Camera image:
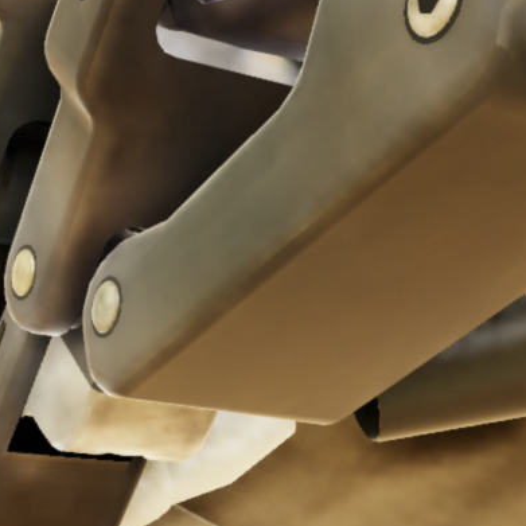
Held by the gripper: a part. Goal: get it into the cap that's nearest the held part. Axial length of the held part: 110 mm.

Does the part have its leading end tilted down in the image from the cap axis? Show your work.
Leading end at (281, 404)
10 mm back along its center line: (211, 430)
If it were straight, that would be at (207, 424)
The difference has a component of 6.4 px down in the image
At about 7.87 px/mm, that's 6.4 / 7.87 = 0.8 mm
Its rear end leans asin(0.8 / 10) = 5° that way, so its leading end points up in the image
Final answer: No
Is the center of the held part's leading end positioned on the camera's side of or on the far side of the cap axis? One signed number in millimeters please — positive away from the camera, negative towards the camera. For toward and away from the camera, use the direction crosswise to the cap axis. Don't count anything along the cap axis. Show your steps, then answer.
Leading end at (281, 404), cap at (360, 385)
Gap along the axis ≈ 10.9 mm
Pushed straight in, it lands at (361, 383)
Its miss has a component of 0.7 px towards the camera
Scale that way ≈ 1.97 px/mm
Offset = 0.7 / 1.97 = 0.4 mm
Final answer: -0.4
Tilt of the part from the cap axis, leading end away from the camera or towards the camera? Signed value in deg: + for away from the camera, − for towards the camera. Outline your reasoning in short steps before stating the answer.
If it were straight, the part would be seen about 78° from end-on
It's seen about 72° from end-on
Its rear end leans 78 - 72 = 6° towards the camera, so its leading end points away from the camera
Final answer: +6
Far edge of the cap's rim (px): (347, 388)
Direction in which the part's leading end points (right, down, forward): [0.92, -0.30, 0.25]
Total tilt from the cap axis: 8 deg
